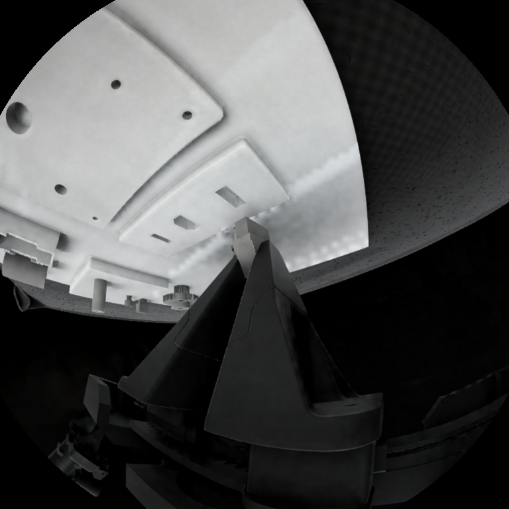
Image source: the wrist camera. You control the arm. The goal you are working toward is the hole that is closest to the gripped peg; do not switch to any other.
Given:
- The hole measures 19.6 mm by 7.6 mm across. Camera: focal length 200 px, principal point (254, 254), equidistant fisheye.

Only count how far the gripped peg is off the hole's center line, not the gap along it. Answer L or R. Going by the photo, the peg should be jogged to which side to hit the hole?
L
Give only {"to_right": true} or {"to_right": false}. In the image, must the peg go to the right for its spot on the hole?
{"to_right": false}
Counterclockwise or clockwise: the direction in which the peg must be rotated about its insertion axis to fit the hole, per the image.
clockwise
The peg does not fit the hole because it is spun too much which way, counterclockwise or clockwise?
counterclockwise
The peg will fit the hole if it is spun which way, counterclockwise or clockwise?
clockwise
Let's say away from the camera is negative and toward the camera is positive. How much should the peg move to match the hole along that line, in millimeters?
-2.6 mm
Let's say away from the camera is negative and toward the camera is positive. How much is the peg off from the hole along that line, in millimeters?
+2.6 mm
